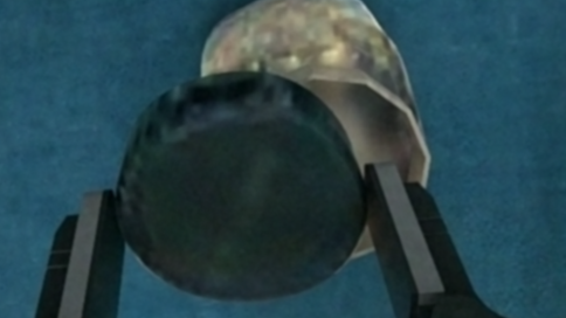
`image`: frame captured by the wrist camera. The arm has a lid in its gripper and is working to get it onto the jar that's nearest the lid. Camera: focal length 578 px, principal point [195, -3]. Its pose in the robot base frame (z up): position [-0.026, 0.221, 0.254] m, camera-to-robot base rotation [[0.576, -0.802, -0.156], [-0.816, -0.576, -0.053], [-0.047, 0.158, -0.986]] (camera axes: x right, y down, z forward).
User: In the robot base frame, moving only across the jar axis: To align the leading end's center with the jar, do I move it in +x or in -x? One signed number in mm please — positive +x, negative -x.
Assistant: 10.6

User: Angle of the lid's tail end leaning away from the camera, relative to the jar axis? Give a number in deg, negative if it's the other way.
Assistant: 16

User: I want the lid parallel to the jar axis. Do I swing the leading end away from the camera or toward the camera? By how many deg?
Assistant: Away, 16°

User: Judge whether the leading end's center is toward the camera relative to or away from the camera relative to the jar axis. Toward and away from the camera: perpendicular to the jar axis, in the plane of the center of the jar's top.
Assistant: Toward

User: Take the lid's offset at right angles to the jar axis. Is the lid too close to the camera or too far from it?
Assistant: Too close

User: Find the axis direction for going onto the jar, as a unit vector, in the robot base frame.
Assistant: [0.00, 0.00, -1.00]

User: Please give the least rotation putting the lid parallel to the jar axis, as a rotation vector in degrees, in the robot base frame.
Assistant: [-11, 12, 0]

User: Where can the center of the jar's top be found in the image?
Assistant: [327, 171]

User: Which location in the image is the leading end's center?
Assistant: [240, 175]

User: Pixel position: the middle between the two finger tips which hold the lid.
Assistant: [239, 199]

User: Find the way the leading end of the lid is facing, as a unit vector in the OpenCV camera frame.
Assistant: [0.01, -0.42, 0.91]

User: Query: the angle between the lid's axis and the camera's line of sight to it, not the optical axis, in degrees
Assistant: 42°

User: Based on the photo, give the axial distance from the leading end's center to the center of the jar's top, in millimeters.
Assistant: 16.3 mm

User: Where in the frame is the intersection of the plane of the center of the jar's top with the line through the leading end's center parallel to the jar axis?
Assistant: [238, 150]

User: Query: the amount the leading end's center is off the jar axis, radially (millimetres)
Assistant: 27.8 mm
